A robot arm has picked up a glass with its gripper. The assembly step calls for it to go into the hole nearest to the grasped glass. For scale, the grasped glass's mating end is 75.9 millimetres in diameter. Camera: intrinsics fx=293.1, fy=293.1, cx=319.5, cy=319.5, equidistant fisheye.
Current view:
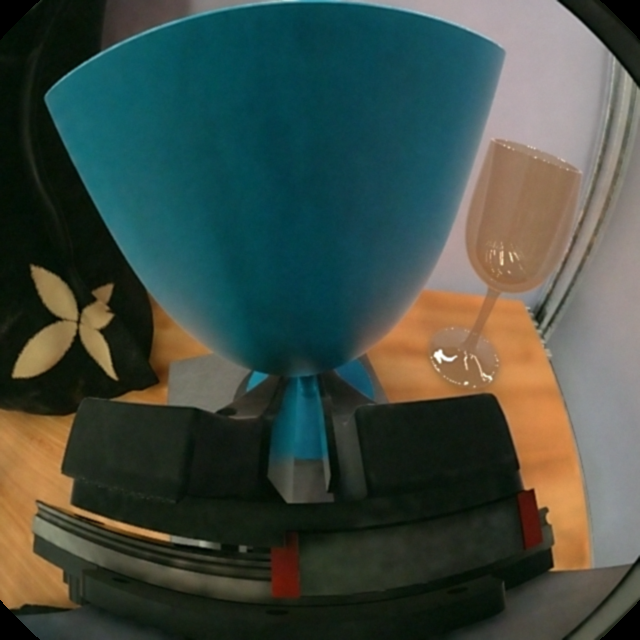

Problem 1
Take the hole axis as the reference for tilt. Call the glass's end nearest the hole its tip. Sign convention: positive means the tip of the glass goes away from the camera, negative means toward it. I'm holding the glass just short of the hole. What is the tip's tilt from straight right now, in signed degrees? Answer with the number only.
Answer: 9

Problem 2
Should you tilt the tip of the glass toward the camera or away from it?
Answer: toward

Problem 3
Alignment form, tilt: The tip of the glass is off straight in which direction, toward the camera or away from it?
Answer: The tip is off straight by 9° away from the camera.

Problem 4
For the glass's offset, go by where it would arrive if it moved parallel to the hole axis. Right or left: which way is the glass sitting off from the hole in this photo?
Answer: right

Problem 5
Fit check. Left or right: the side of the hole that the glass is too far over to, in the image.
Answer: Right

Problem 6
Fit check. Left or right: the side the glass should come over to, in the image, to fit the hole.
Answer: Left
